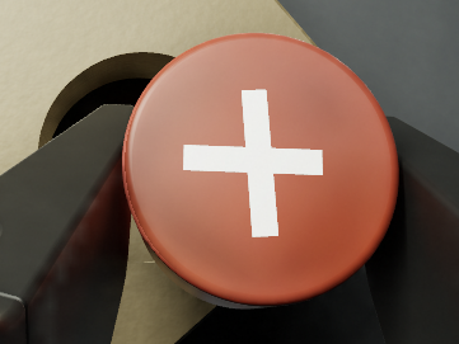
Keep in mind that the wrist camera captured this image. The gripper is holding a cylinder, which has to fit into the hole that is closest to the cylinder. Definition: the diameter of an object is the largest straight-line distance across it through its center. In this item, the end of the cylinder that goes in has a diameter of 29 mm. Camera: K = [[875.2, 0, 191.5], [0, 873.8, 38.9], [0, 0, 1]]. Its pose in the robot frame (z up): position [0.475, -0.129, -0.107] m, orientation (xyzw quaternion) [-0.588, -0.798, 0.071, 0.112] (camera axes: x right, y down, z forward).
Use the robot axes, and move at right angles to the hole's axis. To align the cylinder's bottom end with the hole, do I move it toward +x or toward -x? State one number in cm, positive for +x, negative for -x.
-0.3

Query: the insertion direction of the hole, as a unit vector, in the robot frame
[0.00, 0.00, -1.00]

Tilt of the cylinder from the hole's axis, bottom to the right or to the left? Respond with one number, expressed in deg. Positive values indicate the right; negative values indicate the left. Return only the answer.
+3

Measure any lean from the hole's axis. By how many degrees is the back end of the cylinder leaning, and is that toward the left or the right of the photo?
3°, toward the left.

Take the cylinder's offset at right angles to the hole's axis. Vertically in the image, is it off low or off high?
Low

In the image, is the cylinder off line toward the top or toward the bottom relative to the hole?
Toward the bottom

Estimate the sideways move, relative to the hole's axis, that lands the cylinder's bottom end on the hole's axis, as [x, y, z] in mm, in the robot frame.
[-3.2, -14.2, 0.0]

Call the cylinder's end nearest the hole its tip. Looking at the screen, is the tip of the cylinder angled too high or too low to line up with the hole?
Too low

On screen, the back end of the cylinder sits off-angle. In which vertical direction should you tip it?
Down

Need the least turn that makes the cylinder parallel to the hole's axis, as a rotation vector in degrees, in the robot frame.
[-4, 3, 0]
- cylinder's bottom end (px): (238, 201)
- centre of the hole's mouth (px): (145, 154)
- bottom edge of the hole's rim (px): (143, 264)
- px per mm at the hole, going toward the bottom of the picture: 6.8
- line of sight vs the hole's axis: 7 degrees
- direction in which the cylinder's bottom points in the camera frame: [-0.04, 0.32, 0.95]

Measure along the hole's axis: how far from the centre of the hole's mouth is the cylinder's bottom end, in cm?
Hard to tell from nearly end-on: roughly 0.4 to 1.8 cm. A look from the side would help.
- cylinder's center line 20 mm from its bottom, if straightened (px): (264, 190)
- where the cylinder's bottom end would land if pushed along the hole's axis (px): (231, 204)
